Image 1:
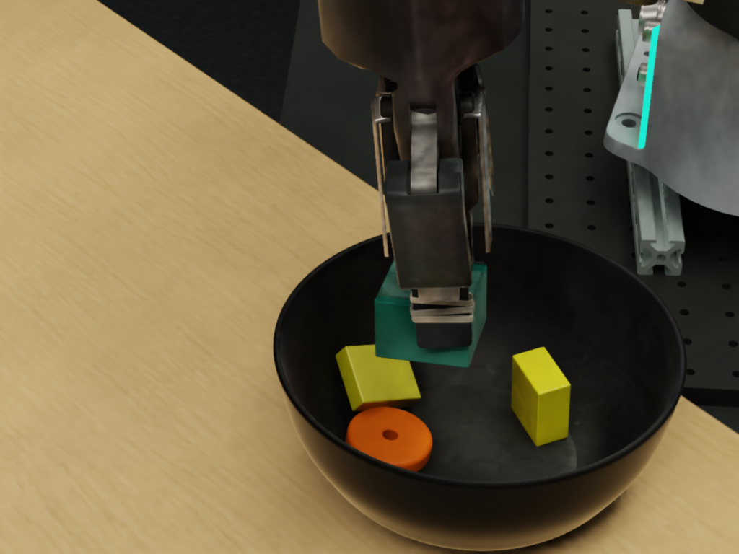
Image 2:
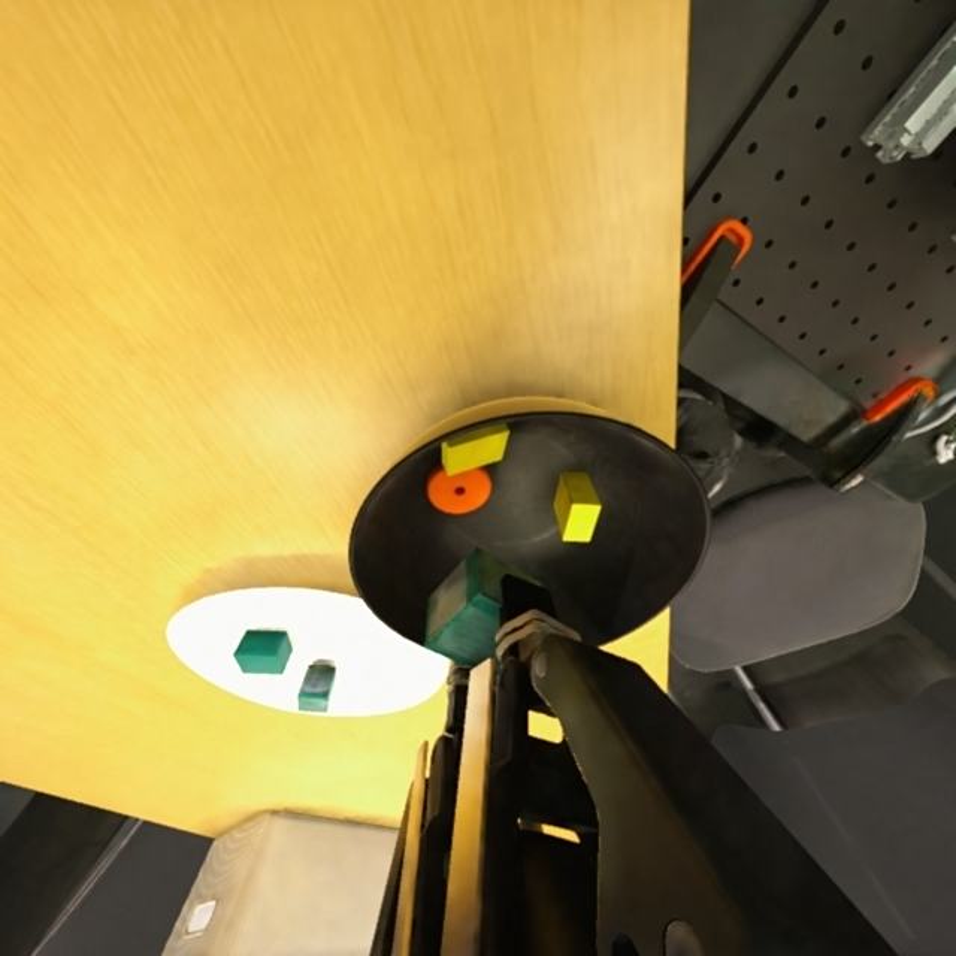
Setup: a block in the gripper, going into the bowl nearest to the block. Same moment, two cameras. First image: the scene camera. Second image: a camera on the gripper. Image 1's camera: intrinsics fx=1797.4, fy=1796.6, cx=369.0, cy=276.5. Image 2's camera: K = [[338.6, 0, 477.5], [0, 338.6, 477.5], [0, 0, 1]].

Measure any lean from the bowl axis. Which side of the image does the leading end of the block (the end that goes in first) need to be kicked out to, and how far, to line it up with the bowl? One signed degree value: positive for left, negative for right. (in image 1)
2°
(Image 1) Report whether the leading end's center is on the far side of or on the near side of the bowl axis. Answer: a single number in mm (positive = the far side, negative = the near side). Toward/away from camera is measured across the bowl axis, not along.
-10
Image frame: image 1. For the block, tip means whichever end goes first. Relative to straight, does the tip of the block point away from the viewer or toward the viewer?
toward
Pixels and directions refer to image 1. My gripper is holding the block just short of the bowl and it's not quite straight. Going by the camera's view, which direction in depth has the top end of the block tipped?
Away from the camera
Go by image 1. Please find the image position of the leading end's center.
[431, 338]
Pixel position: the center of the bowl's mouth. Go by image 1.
[479, 343]
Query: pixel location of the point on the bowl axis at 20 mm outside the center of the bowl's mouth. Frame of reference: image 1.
[481, 305]
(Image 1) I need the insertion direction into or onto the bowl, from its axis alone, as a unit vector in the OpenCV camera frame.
[-0.01, 0.79, 0.61]
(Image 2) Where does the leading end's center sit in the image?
[485, 589]
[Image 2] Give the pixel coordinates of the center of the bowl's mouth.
[528, 573]
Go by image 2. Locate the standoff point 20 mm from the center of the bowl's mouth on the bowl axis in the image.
[536, 609]
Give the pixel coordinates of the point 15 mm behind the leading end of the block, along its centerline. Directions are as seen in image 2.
[487, 616]
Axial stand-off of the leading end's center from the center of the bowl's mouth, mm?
9 mm
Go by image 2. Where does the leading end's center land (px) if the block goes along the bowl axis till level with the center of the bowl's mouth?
[484, 574]
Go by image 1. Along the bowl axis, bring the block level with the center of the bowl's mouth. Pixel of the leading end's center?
[430, 355]
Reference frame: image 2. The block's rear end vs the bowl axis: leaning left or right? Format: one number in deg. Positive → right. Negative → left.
2
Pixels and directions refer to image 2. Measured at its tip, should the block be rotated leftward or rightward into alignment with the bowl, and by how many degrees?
Rightward, 2°
